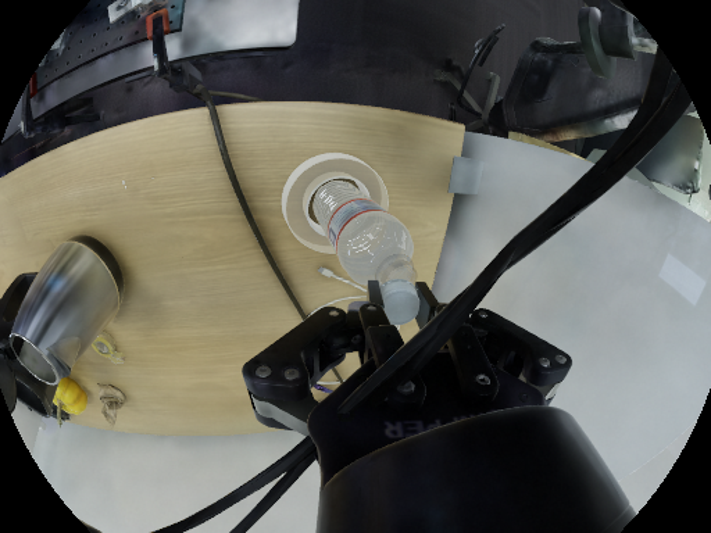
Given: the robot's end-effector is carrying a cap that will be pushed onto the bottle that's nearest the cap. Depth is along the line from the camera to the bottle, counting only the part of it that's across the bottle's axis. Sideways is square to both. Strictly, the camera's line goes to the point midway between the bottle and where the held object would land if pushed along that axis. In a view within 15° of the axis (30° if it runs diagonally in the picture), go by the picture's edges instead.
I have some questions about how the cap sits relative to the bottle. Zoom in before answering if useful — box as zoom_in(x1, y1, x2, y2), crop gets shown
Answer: zoom_in(310, 220, 450, 360)
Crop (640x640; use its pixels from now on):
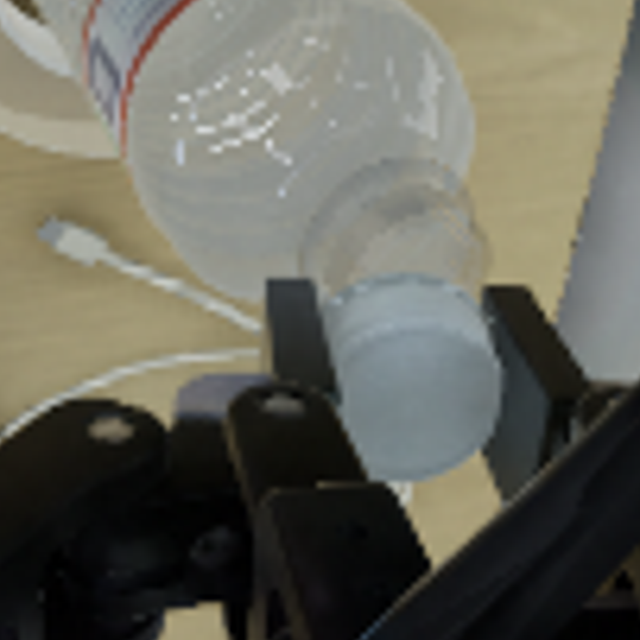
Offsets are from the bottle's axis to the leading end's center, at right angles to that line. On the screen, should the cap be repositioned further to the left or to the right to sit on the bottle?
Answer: It should be repositioned further to the right.
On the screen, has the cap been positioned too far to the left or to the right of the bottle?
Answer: It has been positioned too far to the left.
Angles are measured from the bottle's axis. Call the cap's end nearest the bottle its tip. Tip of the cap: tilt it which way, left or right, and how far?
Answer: 9.8° to the left
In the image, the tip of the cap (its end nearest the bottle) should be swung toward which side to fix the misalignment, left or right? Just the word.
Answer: left
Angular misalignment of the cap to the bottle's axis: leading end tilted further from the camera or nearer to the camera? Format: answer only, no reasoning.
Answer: Further
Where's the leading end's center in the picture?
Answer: (396, 361)
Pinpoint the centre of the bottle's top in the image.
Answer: (421, 282)
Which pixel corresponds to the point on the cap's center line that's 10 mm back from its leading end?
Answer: (407, 399)
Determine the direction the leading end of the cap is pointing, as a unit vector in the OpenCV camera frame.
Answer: [-0.01, -0.41, 0.91]
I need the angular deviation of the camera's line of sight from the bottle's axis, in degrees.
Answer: 44.4°
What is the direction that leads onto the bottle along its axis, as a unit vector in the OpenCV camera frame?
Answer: [-0.31, -0.50, 0.81]
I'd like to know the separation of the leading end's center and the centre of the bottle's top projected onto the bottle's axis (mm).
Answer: 14 mm
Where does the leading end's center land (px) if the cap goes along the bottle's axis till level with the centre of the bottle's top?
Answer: (357, 308)
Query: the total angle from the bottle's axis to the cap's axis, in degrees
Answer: 18.9°
